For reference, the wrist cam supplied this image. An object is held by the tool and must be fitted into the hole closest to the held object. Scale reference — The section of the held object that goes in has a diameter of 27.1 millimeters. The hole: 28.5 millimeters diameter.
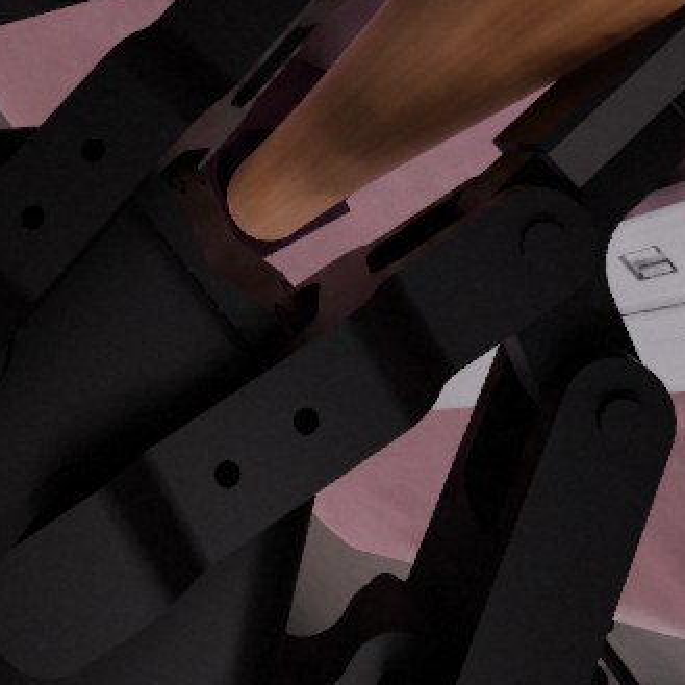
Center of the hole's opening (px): (259, 170)
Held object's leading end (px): (267, 198)
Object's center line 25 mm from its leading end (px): (291, 177)
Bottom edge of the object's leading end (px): (266, 241)
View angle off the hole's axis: 15°

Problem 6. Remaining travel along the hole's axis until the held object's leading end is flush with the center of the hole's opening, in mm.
Unclear from nearly end-on: about 0 to 17 mm. A side view would settle it.
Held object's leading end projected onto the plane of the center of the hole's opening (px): (264, 200)

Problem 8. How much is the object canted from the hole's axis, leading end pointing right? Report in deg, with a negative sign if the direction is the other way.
-5

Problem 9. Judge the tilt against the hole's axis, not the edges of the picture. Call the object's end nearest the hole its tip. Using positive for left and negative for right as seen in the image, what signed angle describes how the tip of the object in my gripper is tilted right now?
5°

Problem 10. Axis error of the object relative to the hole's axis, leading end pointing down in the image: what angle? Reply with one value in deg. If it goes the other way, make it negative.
5

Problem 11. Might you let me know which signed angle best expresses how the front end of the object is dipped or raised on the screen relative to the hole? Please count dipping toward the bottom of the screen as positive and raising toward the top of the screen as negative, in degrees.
+5°

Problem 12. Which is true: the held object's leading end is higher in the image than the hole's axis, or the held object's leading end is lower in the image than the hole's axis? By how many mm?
Lower, 9 mm
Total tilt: 7°
